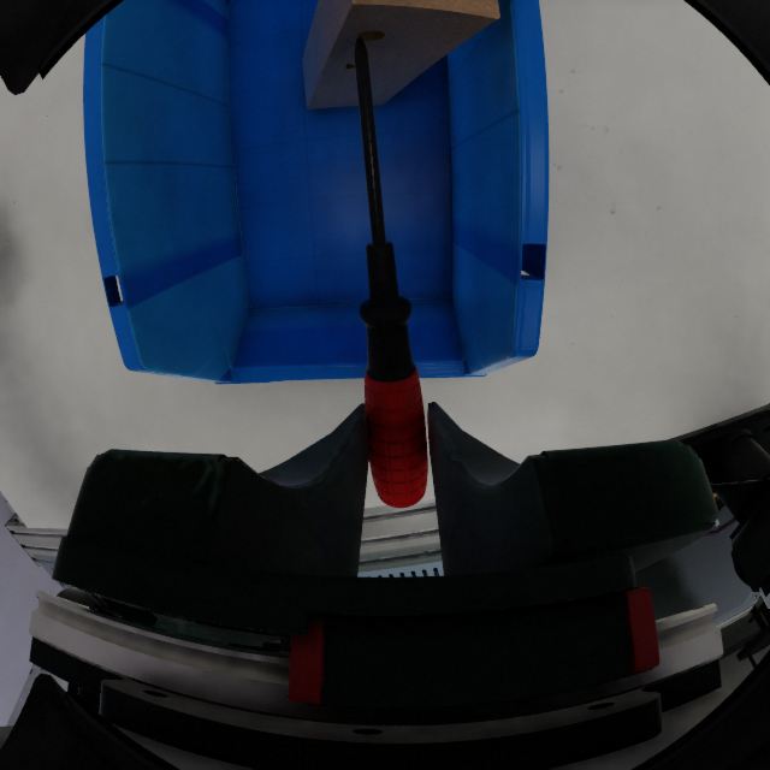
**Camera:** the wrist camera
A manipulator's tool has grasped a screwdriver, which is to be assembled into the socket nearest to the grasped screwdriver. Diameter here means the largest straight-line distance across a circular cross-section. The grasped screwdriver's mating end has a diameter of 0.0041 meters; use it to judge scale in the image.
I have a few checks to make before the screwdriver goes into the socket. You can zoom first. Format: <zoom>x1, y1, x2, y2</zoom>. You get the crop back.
<zoom>290, 0, 420, 130</zoom>
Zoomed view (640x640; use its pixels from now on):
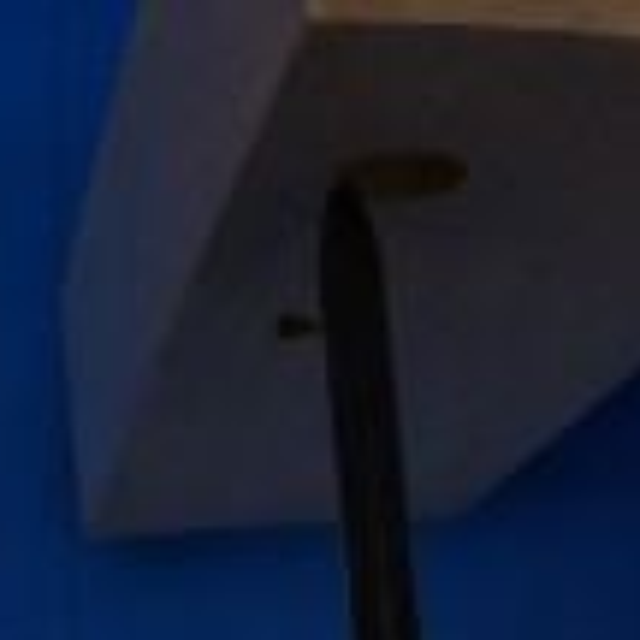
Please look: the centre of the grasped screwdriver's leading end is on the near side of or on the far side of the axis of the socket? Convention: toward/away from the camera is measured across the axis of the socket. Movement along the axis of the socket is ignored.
near side
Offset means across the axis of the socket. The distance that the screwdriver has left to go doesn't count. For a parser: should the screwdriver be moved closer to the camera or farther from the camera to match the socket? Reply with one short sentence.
It should be moved farther from the camera.
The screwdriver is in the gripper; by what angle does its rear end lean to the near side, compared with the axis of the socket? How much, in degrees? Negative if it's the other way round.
-2
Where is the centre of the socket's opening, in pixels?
(398, 176)
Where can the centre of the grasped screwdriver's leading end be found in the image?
(341, 186)
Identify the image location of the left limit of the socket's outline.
(328, 183)
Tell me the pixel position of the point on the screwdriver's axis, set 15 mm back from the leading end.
(363, 407)
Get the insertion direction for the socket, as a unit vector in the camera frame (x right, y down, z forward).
[-0.08, -0.89, -0.45]
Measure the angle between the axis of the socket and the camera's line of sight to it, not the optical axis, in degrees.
67
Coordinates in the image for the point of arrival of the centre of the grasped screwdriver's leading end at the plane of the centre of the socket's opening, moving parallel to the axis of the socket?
(338, 157)
